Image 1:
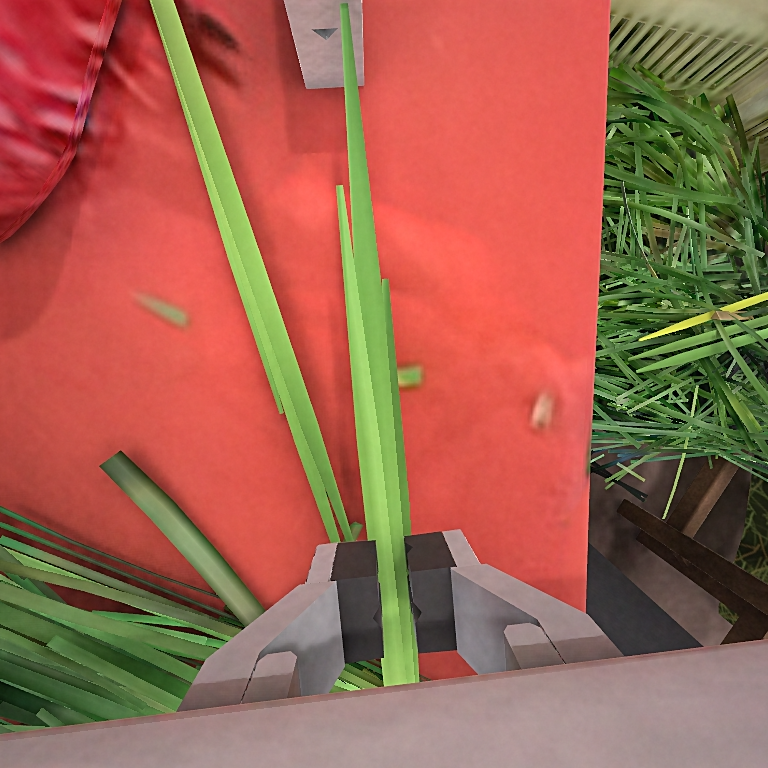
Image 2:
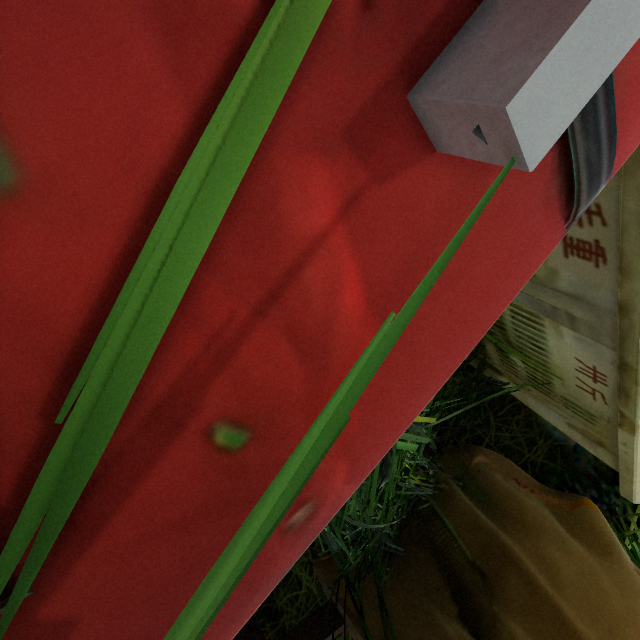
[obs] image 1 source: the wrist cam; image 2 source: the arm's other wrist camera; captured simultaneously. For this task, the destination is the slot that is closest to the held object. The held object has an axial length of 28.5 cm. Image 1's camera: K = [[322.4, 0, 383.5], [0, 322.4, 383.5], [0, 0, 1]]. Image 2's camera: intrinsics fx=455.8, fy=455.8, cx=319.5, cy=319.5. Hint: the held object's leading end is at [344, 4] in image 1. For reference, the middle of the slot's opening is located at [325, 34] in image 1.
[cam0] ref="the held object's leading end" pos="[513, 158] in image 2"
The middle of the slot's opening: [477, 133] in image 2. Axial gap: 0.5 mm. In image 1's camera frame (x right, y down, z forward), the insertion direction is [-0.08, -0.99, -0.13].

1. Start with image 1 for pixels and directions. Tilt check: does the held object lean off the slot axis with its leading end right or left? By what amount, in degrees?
Right, 0.4 degrees
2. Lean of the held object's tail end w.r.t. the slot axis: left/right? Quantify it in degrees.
Left, 0.4 degrees
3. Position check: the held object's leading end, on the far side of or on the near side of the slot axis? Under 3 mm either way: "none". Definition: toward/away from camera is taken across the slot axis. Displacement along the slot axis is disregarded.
Near side
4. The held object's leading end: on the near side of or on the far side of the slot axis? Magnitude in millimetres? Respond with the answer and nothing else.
Near side, 8 mm
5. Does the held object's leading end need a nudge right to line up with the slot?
No
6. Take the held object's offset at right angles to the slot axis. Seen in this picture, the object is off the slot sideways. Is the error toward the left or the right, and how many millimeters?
Toward the right, 5 mm
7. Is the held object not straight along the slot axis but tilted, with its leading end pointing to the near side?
No
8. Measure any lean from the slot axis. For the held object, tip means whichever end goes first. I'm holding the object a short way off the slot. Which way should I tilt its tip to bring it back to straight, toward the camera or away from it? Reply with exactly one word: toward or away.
toward
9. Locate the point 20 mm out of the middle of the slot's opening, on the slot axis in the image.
[333, 119]
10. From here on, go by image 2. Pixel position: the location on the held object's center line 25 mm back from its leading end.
[446, 254]
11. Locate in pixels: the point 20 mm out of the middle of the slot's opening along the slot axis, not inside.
[419, 206]
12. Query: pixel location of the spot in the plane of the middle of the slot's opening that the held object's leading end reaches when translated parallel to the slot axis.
[514, 156]
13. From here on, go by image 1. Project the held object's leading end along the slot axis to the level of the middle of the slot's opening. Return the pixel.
[343, 2]
